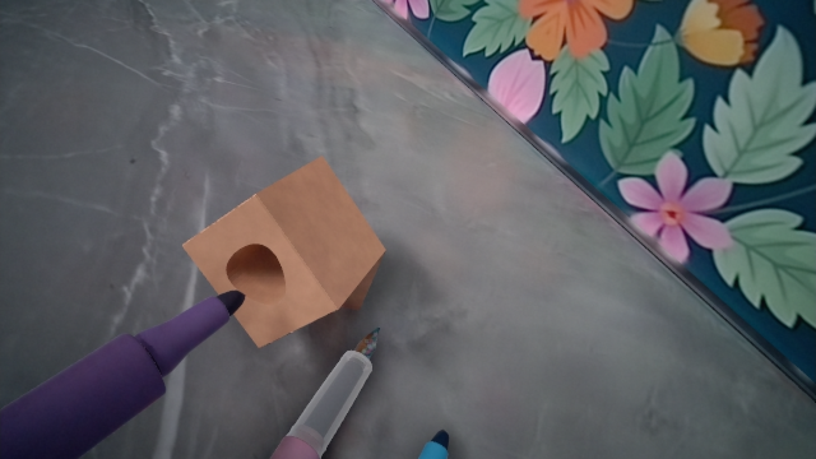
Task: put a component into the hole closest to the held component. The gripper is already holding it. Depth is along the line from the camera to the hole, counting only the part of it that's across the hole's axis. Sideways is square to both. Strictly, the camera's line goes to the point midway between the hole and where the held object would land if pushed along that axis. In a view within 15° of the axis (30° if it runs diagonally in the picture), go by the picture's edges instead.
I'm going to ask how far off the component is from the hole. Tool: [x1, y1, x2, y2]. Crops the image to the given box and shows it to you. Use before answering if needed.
[0, 69, 390, 459]
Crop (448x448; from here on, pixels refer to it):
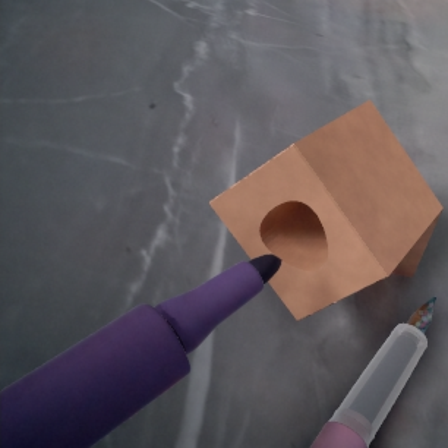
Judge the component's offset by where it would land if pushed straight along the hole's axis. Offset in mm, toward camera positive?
4 mm
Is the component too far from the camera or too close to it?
Too close to the camera, by 4 mm.
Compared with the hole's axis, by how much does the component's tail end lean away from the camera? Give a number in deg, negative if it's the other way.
21
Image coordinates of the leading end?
x=281, y=257
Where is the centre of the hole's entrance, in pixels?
x=295, y=236
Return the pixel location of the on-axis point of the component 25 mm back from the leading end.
x=171, y=332
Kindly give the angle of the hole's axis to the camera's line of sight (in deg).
43
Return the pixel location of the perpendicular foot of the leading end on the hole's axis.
x=266, y=260
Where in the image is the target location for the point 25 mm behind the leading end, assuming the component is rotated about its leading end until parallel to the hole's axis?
x=199, y=327
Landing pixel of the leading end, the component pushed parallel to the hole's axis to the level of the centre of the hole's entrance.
x=309, y=233
